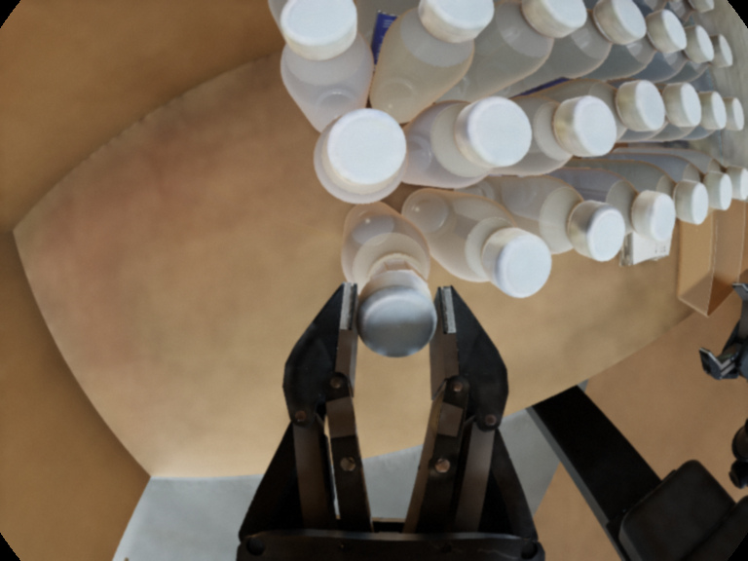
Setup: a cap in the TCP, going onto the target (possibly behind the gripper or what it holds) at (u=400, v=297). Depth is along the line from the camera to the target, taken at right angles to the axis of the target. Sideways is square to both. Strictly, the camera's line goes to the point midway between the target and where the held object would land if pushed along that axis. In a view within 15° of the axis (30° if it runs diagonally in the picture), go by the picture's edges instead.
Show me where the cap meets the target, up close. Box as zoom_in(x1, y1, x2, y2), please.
zoom_in(320, 230, 460, 370)
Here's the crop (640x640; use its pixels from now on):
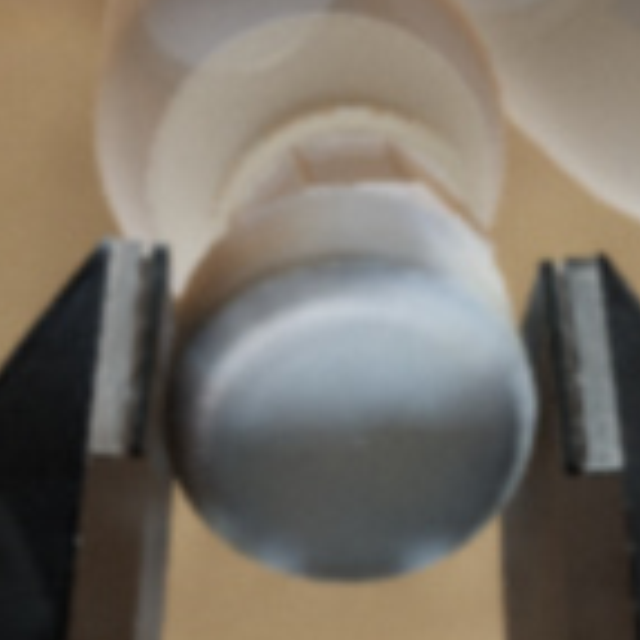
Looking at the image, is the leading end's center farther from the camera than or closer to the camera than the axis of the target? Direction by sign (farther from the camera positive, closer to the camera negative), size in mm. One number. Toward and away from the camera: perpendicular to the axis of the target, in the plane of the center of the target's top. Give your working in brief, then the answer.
Leading end at [343, 345], target at [367, 306]
Gap along the axis ≈ 4.5 mm
Pushed straight on, it lands at [336, 327]
Its miss has a component of 8.5 px farther from the camera
Scale that way ≈ 9.35 px/mm
Offset = 8.5 / 9.35 = 0.9 mm
Answer: 0.9
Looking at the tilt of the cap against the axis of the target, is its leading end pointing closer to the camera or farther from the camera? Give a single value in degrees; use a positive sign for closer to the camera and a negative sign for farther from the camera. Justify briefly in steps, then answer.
If it were straight, the cap would be seen about 25° from end-on
It's seen about 26° from end-on
Its tail end leans 26 - 25 = 1° farther from the camera, so its leading end points closer to the camera
Answer: 1
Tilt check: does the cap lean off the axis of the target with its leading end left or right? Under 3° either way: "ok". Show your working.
Leading end at [343, 345]
10 mm back along its center line: [347, 395]
If it were straight, that would be at [359, 390]
The difference has a component of 12.7 px left
At about 11.35 px/mm, that's 12.7 / 11.35 = 1.1 mm
Its tail end leans asin(1.1 / 10) = 6° that way, so its leading end points right
Answer: right
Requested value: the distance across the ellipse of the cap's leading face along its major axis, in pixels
343 px
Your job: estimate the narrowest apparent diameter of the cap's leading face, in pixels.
304 px
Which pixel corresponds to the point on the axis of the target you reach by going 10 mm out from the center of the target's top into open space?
[384, 347]
